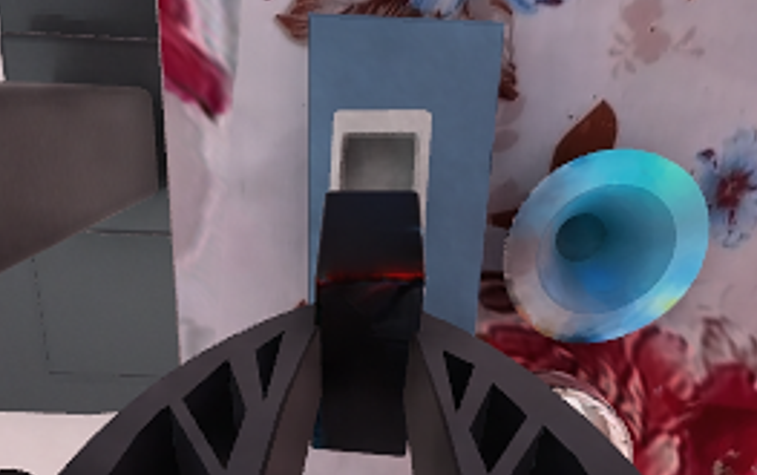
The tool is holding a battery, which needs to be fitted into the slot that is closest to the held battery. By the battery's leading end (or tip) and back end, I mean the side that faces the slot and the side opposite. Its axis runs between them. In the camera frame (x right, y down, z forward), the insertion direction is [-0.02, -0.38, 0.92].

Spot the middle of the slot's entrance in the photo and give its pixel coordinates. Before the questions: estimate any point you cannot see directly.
[373, 227]

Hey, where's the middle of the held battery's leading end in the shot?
[364, 286]

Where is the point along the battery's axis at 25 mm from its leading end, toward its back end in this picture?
[362, 374]

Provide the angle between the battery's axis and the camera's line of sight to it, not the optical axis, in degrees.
37°

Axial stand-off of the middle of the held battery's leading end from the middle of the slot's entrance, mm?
Hard to tell when looking along the axis: probably 30 to 48 mm. A look from the side would settle it.

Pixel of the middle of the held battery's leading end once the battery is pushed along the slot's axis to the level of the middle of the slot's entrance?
[364, 244]

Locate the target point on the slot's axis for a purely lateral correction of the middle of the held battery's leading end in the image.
[377, 265]

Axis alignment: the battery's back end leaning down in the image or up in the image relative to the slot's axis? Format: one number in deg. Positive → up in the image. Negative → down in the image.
-22

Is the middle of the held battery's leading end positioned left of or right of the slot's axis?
left

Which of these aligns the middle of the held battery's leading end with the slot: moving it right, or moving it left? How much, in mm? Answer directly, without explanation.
right, 2.5 mm

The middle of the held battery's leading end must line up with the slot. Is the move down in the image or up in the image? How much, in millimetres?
up, 4.2 mm
